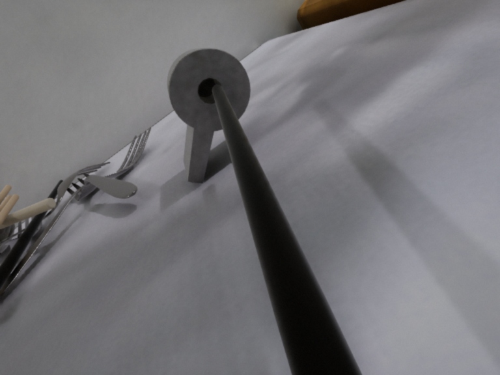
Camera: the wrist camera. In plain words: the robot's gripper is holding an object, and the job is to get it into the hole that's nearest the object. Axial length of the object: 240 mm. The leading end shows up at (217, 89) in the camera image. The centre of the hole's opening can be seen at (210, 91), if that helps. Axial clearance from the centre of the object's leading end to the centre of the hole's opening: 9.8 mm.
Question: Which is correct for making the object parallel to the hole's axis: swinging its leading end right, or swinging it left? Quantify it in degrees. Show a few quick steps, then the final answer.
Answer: Leading end at (217, 89)
50 mm back along its center line: (229, 122)
If it were straight, that would be at (237, 103)
The difference has a component of 7.4 px left
At about 3.19 px/mm, that's 7.4 / 3.19 = 2.3 mm
Its back end leans asin(2.3 / 50) = 3° that way, so its leading end points right
Answer: 3 degrees left
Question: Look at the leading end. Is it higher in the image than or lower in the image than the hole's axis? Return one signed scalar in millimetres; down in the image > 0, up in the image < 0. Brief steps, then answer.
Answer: Leading end at (217, 89), hole at (210, 91)
Gap along the axis ≈ 9.8 mm
Pushed straight in, it lands at (214, 87)
Its miss has a component of 3.3 px up in the image
Scale that way ≈ 2.35 px/mm
Offset = 3.3 / 2.35 = 1.4 mm
Answer: -1.4
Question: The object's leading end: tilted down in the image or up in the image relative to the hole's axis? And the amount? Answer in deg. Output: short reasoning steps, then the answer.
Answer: Leading end at (217, 89)
50 mm back along its center line: (229, 122)
If it were straight, that would be at (237, 103)
The difference has a component of 18.9 px down in the image
At about 3.24 px/mm, that's 18.9 / 3.24 = 5.8 mm
Its back end leans asin(5.8 / 50) = 7° that way, so its leading end points up in the image
Answer: 7 degrees up
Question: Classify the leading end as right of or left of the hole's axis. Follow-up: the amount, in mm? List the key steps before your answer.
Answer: Leading end at (217, 89), hole at (210, 91)
Gap along the axis ≈ 9.8 mm
Pushed straight in, it lands at (214, 87)
Its miss has a component of 4.1 px right
Scale that way ≈ 2.3 px/mm
Offset = 4.1 / 2.3 = 1.8 mm
Answer: 1.8 mm right
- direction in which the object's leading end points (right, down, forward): [-0.14, -0.40, 0.90]
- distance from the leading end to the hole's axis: 2.3 mm
